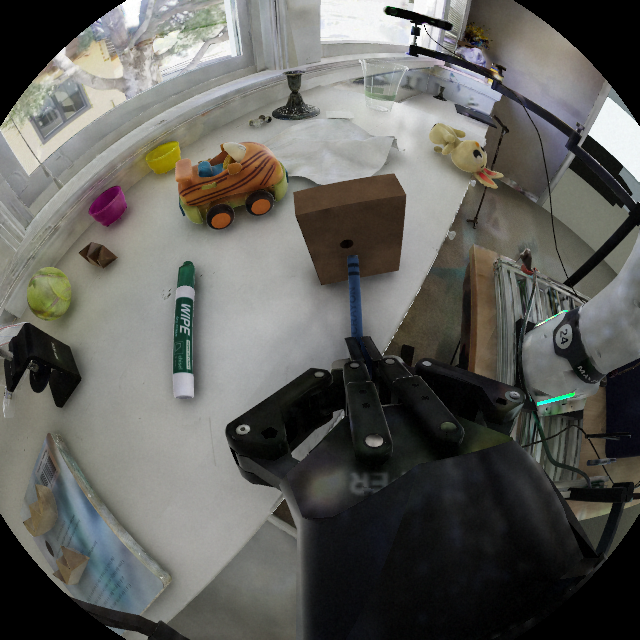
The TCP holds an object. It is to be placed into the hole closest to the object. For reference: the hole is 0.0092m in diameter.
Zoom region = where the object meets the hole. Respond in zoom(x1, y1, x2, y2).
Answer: zoom(290, 220, 390, 320)
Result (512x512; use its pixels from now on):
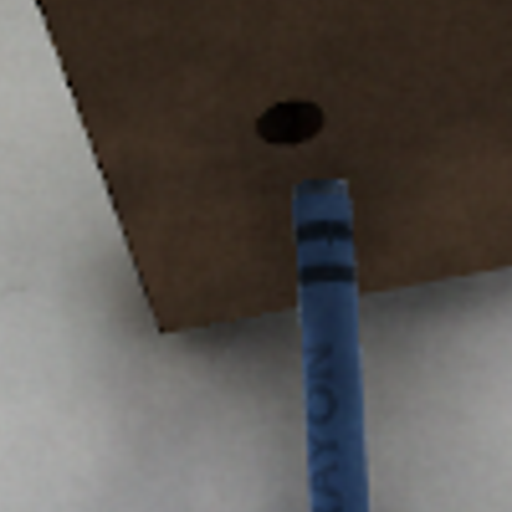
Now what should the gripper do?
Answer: Swing the object's tail end 9.1 degrees right and 20.9 degrees towards the camera, pivoting on its leading end. Move the object 1.9 mm left and 7.9 mm towards the camera. Then guide it straight in.
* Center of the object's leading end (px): (320, 184)
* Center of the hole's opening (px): (290, 123)
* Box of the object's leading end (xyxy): [292, 176, 347, 191]
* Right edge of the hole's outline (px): (324, 115)
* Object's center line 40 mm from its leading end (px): (338, 480)
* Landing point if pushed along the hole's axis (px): (313, 155)
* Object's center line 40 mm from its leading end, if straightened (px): (380, 445)
